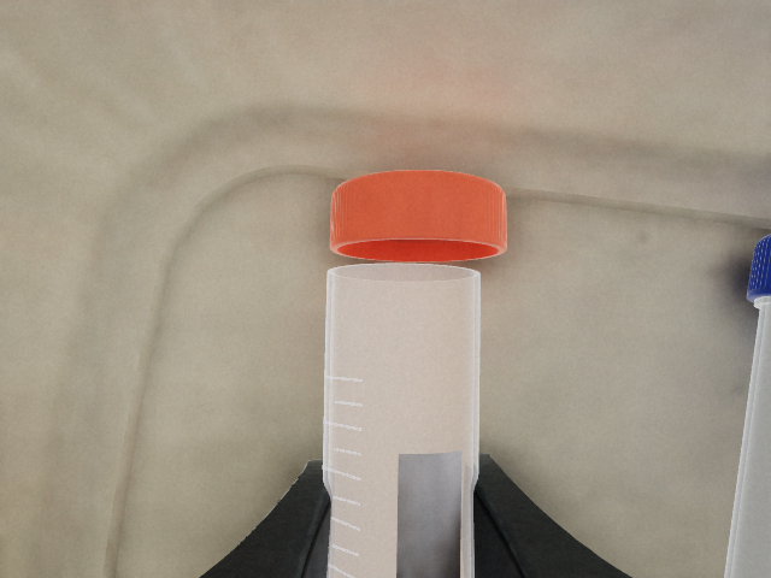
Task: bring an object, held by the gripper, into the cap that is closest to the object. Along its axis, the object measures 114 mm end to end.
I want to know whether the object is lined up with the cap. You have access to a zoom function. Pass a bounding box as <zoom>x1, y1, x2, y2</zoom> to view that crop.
<zoom>140, 108, 610, 578</zoom>
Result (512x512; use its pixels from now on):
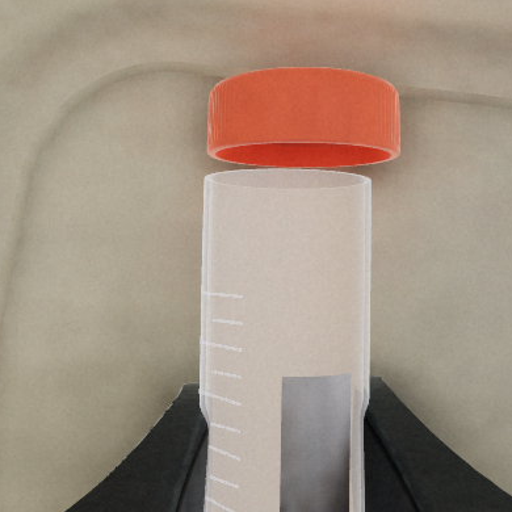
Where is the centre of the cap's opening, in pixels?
(302, 156)
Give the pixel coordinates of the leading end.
(287, 180)
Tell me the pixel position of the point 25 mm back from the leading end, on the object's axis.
(285, 320)
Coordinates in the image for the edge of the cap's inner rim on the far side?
(301, 166)
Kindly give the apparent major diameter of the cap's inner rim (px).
177
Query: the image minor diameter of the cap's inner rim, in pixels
24
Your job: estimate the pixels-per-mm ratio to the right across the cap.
5.5
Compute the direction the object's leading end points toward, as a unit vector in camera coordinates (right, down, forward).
[0.02, -1.00, 0.09]
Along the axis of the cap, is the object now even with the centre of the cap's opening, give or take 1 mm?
No
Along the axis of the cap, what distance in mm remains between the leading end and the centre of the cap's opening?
4.6 mm
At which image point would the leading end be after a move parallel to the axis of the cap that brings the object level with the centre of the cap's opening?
(287, 155)
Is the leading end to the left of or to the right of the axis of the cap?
Left
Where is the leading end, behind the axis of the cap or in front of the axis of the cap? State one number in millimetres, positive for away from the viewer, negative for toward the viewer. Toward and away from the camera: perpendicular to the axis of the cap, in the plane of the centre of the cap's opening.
-1.5
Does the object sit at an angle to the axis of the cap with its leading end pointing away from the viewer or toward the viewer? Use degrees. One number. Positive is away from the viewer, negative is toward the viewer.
1.4
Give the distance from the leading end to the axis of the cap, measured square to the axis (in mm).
3.1
